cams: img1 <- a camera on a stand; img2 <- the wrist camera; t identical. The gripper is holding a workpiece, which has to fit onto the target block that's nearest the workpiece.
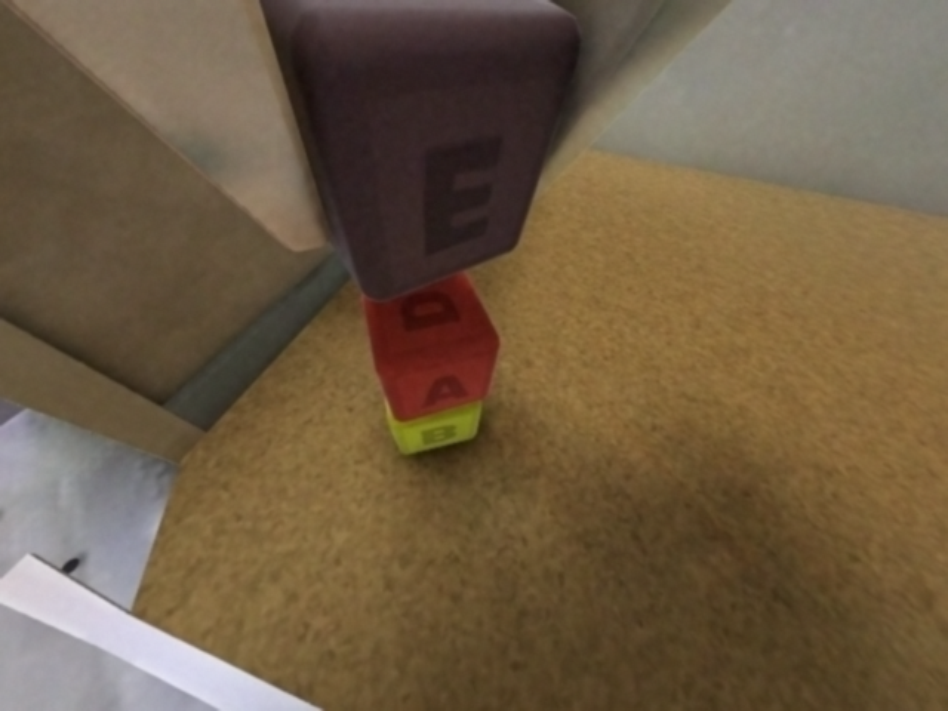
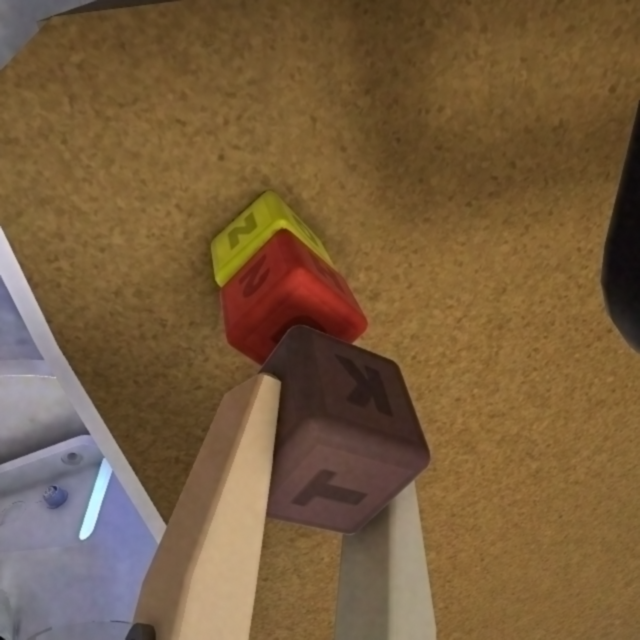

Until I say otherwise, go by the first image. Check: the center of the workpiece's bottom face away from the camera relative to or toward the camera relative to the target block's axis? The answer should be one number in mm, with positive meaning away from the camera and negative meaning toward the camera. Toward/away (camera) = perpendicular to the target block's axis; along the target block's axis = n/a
0

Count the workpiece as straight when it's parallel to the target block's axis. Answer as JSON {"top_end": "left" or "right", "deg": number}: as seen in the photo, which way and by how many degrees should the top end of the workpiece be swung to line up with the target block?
{"top_end": "left", "deg": 3}

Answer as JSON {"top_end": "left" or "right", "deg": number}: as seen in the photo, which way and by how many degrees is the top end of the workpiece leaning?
{"top_end": "right", "deg": 3}

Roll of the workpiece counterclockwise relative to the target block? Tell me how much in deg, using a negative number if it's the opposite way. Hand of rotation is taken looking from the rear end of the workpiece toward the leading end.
15

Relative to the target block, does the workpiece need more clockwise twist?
Yes.

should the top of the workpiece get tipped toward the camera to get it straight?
no

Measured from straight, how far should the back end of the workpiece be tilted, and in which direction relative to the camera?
7°, away from the camera

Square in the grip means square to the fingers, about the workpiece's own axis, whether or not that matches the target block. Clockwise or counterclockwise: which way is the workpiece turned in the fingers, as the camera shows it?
counterclockwise

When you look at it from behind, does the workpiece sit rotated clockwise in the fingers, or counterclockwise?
counterclockwise

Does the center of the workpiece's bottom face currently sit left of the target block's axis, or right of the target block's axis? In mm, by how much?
2 mm left
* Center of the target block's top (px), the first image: (427,309)
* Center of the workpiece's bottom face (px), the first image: (412,229)
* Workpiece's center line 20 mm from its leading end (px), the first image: (406,118)
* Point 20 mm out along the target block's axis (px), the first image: (421,245)
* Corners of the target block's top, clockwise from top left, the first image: (361,282), (463,266), (501,338), (377,368)
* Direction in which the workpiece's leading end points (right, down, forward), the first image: [-0.13, 0.48, 0.86]
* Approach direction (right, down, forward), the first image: [-0.07, 0.59, 0.80]
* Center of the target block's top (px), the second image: (300,336)
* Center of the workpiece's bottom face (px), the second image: (315,381)
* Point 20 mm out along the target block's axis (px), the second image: (314,376)
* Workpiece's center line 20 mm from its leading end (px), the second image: (326,439)
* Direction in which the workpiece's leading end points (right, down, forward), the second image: [-0.14, -0.63, 0.77]
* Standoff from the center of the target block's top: 24 mm
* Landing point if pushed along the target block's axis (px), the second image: (298,332)
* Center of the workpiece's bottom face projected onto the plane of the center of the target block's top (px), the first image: (421,308)
